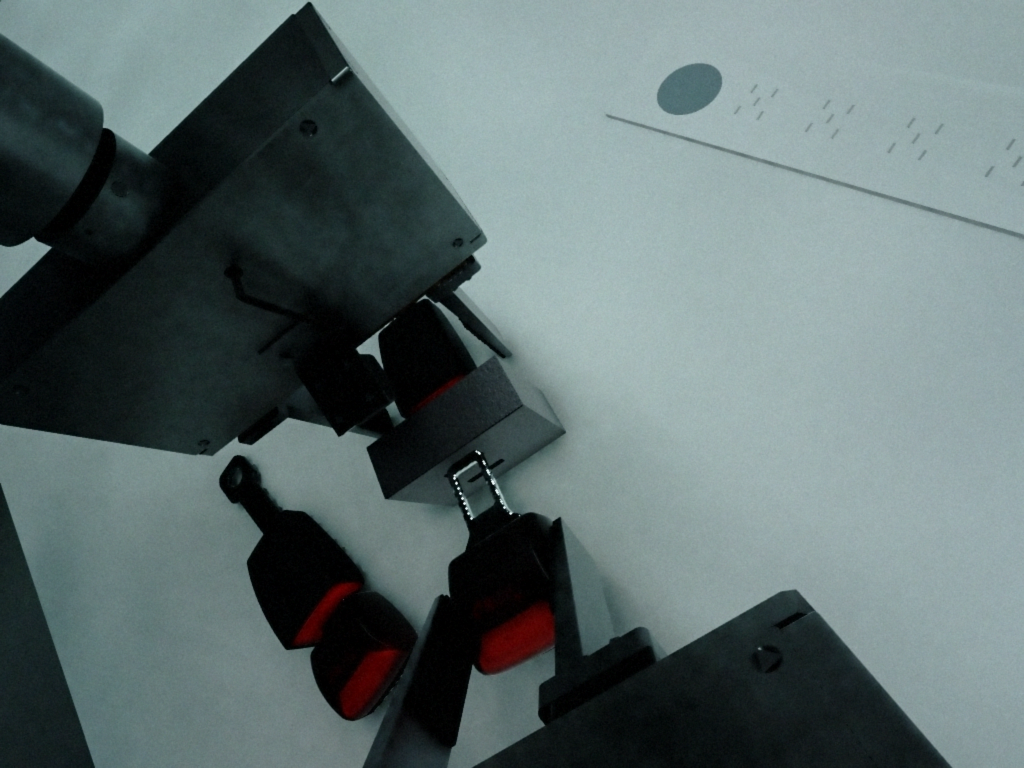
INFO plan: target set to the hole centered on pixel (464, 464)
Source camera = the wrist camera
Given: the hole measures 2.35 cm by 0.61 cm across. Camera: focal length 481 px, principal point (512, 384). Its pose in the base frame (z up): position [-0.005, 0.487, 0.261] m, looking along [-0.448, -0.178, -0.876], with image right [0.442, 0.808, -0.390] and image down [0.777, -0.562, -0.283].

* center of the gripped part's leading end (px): (462, 458)
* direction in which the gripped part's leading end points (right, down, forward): [-0.40, -0.74, 0.53]
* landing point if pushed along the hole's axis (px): (460, 453)
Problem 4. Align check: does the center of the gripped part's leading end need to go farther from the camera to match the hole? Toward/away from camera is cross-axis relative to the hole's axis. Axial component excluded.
yes
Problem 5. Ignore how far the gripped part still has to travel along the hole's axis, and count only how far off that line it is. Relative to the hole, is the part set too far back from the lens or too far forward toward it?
Too far forward toward the lens, 15.8 mm.
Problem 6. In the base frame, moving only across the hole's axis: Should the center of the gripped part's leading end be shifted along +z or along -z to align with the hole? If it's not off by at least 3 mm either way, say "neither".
-z
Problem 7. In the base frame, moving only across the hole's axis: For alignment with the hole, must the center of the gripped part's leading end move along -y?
yes
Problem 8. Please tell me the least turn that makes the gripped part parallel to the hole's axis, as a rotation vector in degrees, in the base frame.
[0, 6, 0]
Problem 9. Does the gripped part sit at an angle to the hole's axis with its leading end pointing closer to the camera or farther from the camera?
farther
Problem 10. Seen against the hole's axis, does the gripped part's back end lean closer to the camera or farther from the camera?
closer
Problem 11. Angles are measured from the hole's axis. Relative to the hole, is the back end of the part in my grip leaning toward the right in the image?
No
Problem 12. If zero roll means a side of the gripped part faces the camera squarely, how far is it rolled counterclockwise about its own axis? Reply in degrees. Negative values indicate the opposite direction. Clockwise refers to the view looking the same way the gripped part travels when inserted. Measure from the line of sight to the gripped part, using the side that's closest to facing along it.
23
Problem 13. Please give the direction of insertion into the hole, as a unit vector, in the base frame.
[-1.00, 0.00, 0.00]
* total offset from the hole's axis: 1.58 cm
